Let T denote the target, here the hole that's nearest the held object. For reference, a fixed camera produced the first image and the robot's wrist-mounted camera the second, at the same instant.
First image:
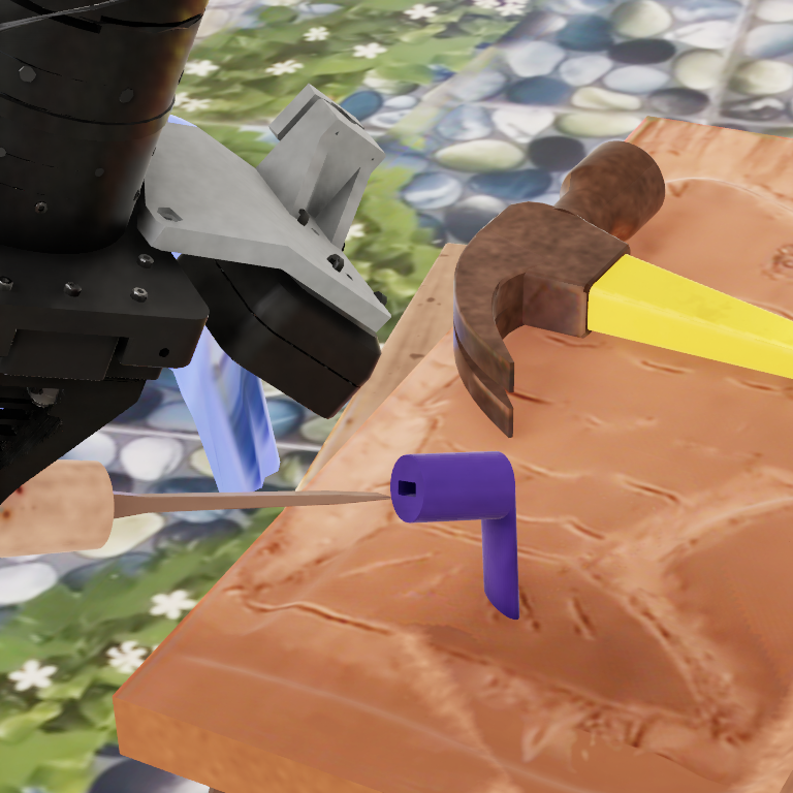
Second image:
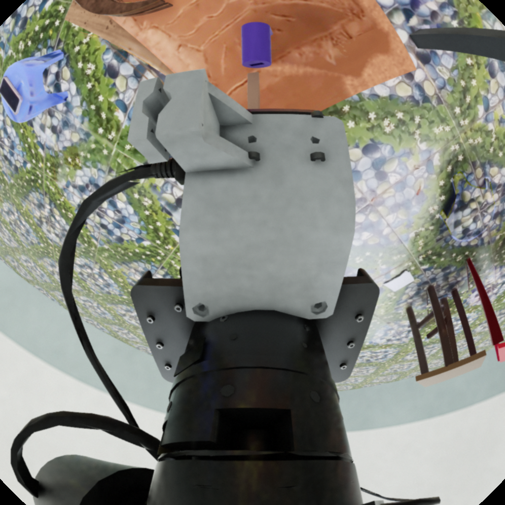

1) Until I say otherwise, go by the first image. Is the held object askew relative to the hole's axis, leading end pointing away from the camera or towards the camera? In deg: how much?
0 deg
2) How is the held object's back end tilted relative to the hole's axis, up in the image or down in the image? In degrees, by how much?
up, 1 deg
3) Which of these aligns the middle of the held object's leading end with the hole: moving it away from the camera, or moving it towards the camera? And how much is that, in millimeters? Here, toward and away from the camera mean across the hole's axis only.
towards, 4.2 mm
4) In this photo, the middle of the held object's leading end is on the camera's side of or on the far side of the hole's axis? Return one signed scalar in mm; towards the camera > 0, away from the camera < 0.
-4.2
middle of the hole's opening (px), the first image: x=407, y=488
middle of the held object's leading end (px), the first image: x=383, y=495
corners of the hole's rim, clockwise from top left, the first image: x=398, y=480, x=415, y=482, x=415, y=497, x=398, y=494
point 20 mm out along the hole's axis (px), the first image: x=339, y=491
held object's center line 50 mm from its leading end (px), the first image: x=211, y=501
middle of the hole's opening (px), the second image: x=256, y=64
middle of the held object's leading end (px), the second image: x=253, y=72
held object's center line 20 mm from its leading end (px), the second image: x=253, y=101
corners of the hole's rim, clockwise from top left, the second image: x=248, y=64, x=261, y=62, x=264, y=64, x=252, y=66
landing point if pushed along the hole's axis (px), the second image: x=253, y=66
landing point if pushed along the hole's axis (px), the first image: x=399, y=495
